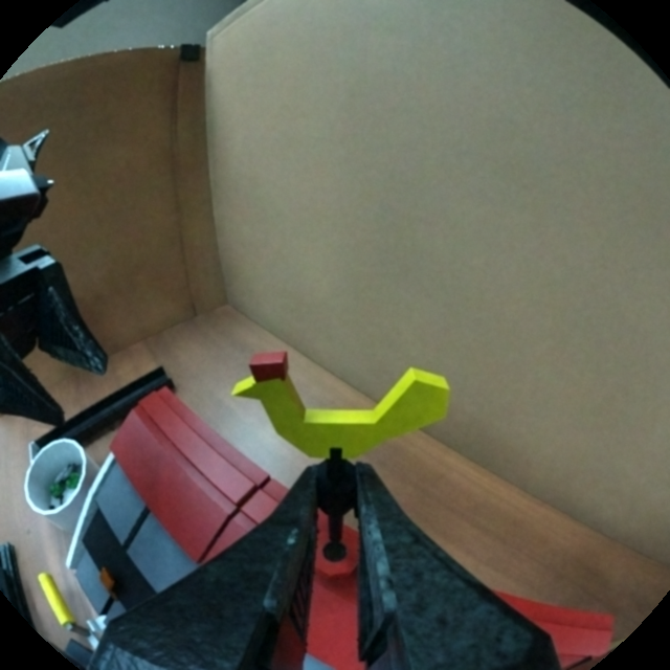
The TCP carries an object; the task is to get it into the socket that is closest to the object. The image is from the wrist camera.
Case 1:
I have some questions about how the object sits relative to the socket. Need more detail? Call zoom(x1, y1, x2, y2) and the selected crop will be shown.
zoom(280, 500, 390, 610)
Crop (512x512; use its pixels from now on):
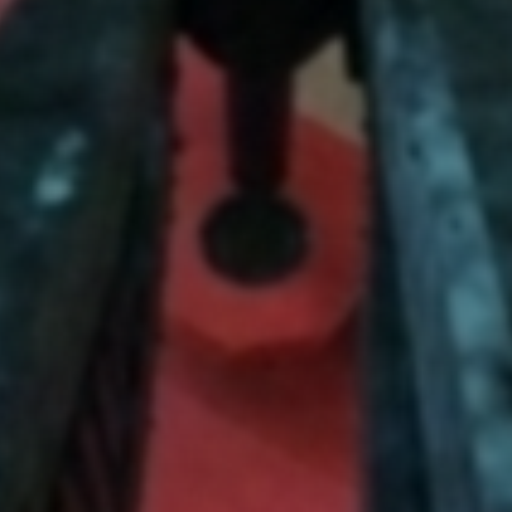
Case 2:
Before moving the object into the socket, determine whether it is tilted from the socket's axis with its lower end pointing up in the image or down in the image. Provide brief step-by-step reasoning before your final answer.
Lower end at (258, 190)
30 mm back along its center line: (259, 51)
If it were straight, that would be at (265, 98)
The difference has a component of 47.8 px up in the image
At about 11.56 px/mm, that's 47.8 / 11.56 = 4.1 mm
Its tail end leans asin(4.1 / 30) = 8° that way, so its lower end points down in the image
Answer: Down
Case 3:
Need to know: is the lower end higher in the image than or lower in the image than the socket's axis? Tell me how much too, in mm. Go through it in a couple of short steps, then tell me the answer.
Lower end at (258, 190), socket at (254, 238)
Gap along the axis ≈ 2.3 mm
Pushed straight in, it lands at (257, 196)
Its miss has a component of 41.8 px up in the image
Scale that way ≈ 9.4 px/mm
Offset = 41.8 / 9.4 = 4.4 mm
Answer: Higher, 4.4 mm
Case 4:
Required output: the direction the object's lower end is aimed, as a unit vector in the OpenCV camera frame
[0.00, 0.89, 0.45]
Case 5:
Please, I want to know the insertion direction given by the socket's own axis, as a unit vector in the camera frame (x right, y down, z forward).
[-0.02, 0.82, 0.57]
